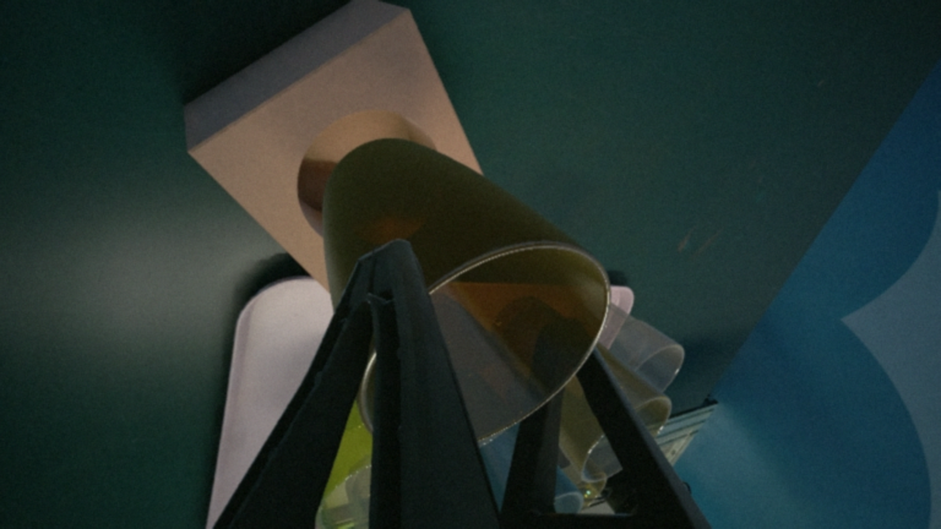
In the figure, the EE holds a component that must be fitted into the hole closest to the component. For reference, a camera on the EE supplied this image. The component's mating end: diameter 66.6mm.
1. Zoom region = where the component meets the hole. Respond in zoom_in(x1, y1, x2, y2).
zoom_in(220, 20, 590, 390)
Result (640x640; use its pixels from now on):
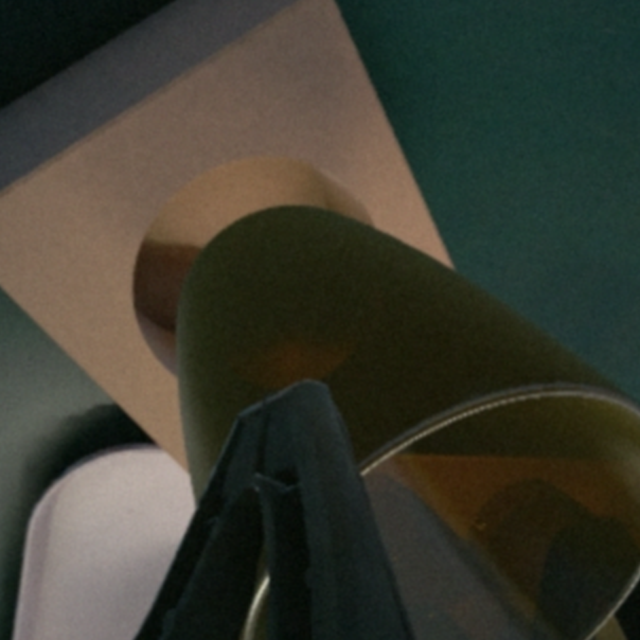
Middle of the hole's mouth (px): (266, 287)
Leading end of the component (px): (285, 305)
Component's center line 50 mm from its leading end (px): (362, 418)
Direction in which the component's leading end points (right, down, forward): [-0.44, -0.56, 0.70]
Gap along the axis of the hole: 18.2 mm
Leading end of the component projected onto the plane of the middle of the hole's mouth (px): (261, 277)
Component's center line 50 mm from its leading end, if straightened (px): (372, 405)
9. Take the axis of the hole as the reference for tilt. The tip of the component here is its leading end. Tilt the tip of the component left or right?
Left
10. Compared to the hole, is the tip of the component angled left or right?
Right.
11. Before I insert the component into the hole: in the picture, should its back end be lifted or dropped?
Lifted
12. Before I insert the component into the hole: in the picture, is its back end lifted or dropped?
Dropped
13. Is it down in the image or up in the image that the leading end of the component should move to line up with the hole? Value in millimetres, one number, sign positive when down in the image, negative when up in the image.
3.1
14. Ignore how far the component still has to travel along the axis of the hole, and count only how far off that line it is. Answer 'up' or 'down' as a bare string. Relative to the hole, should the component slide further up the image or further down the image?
down
